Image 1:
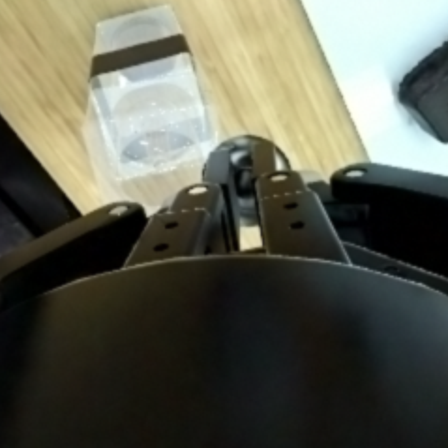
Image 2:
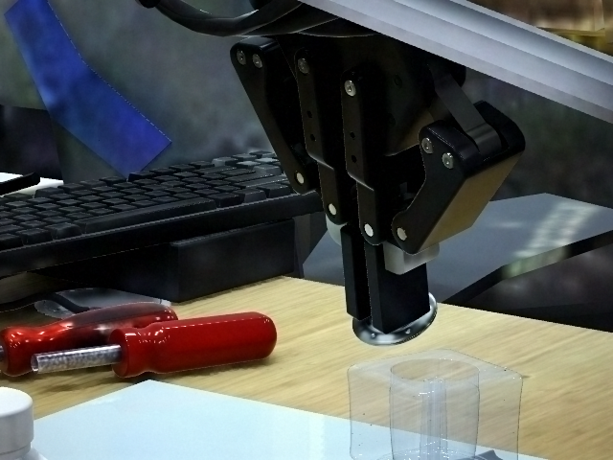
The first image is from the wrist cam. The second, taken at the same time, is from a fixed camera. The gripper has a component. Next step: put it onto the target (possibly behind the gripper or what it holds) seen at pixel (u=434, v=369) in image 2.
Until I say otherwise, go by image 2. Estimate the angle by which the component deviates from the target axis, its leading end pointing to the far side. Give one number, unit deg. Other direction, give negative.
27
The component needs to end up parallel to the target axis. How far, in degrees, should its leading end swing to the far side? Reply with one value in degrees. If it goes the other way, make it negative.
-27
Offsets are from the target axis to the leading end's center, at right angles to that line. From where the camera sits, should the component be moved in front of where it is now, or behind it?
in front
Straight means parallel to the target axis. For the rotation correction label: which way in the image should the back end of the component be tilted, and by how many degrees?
Right, 15°
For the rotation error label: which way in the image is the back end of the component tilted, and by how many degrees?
Left, 15°
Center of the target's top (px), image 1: [161, 170]
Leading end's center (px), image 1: [247, 180]
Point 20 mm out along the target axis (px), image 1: [166, 201]
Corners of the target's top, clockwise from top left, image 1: [79, 124], [217, 99], [231, 209], [109, 235]
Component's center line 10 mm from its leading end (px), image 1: [246, 183]
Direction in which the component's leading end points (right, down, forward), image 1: [0.04, 0.03, 1.00]
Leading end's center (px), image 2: [394, 316]
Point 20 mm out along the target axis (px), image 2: [435, 314]
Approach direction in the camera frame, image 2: [0.00, 0.98, 0.21]
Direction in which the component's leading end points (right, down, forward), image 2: [0.28, 0.75, 0.59]
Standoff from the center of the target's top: 13 mm
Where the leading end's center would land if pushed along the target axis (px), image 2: [394, 351]
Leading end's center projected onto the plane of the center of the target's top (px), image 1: [239, 162]
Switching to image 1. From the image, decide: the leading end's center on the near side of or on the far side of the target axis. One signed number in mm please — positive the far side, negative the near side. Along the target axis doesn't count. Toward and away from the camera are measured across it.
6
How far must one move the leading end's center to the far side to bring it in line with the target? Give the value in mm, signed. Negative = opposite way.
-6
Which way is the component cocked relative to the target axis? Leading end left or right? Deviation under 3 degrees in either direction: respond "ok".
Right
